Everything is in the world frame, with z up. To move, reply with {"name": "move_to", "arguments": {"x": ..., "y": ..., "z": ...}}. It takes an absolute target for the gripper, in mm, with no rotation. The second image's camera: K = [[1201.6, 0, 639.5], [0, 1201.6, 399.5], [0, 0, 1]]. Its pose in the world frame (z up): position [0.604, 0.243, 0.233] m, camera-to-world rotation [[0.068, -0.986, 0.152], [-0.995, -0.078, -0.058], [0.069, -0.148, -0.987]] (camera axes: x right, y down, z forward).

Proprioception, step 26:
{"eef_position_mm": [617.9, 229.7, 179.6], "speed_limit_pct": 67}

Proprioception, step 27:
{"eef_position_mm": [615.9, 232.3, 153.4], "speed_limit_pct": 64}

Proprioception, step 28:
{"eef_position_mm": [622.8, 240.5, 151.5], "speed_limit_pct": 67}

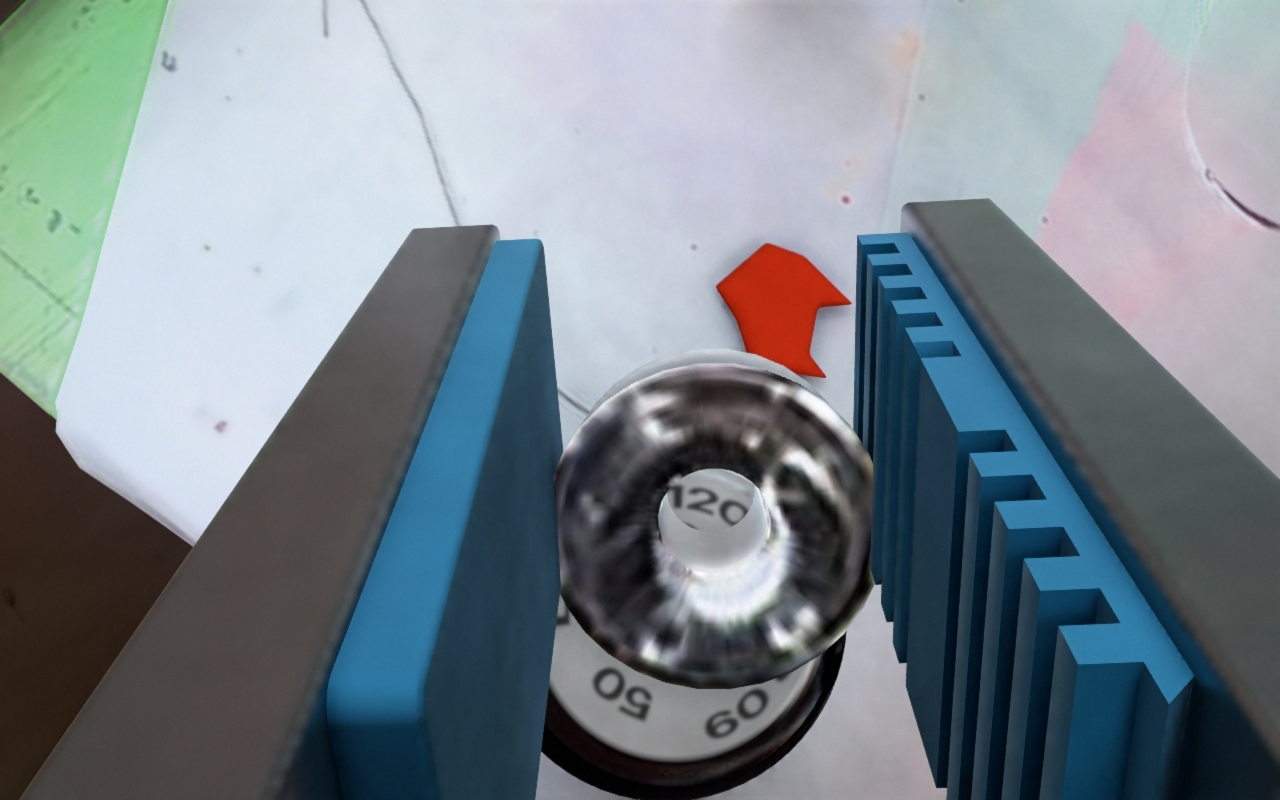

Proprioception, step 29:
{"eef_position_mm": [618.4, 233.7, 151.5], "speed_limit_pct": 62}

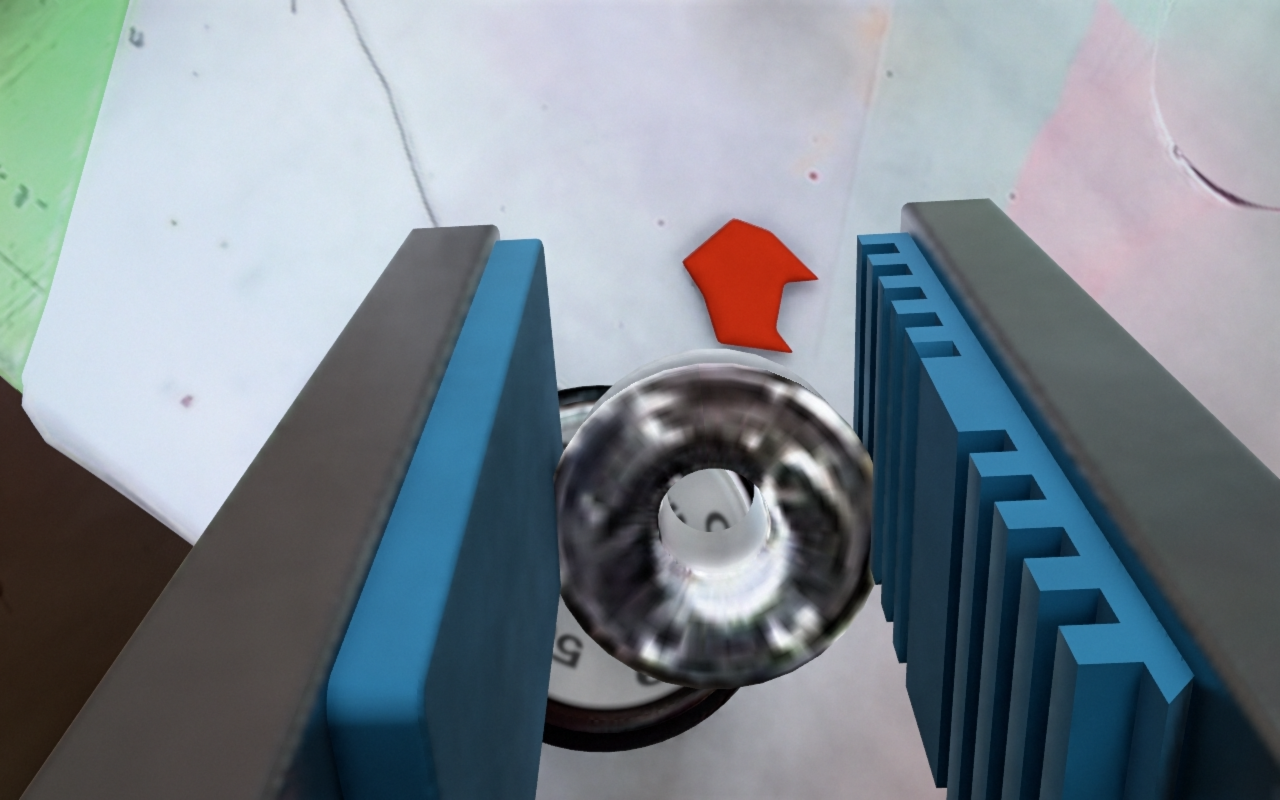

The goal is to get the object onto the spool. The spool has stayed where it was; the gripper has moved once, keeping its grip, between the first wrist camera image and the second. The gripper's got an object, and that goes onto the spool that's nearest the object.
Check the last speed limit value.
62%

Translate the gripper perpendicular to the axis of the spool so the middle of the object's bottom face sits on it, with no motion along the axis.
{"name": "move_to", "arguments": {"x": 613.2, "y": 239.7, "z": 151.5}}

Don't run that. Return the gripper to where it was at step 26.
{"name": "move_to", "arguments": {"x": 617.9, "y": 229.7, "z": 179.6}}
